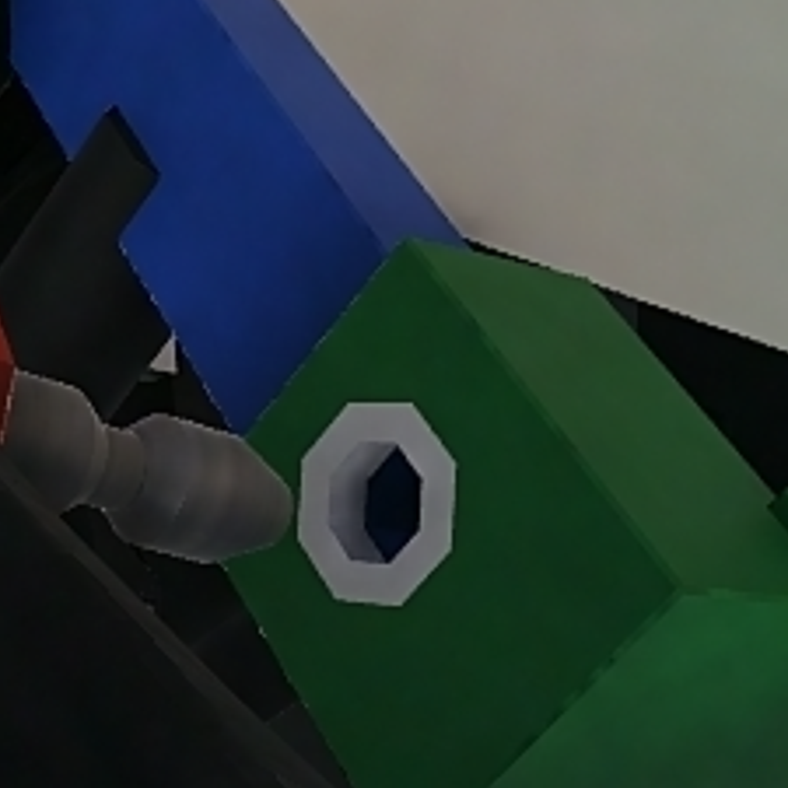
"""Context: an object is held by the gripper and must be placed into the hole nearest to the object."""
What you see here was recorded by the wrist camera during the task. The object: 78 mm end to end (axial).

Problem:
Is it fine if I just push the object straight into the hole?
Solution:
Not yet. Tilt the object's tail end 7° down in the image and 6° closer to the camera, pivoting on its leading end. Shift the object 1.2 mm up in the image and 9.2 mm farther from the camera. Then push it straight in.
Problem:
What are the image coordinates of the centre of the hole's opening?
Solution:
(375, 502)
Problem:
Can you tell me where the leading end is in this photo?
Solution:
(273, 514)
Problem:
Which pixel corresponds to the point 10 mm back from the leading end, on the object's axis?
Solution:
(101, 466)
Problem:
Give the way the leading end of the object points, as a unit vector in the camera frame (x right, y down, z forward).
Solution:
[0.85, 0.26, 0.46]
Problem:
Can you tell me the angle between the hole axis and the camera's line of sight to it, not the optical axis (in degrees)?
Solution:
41°
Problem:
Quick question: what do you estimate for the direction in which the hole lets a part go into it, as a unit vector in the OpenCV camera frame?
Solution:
[0.81, 0.14, 0.57]
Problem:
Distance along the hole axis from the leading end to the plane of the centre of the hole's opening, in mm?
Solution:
17.2 mm
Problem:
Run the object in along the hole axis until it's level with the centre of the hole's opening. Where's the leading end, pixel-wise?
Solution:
(510, 541)
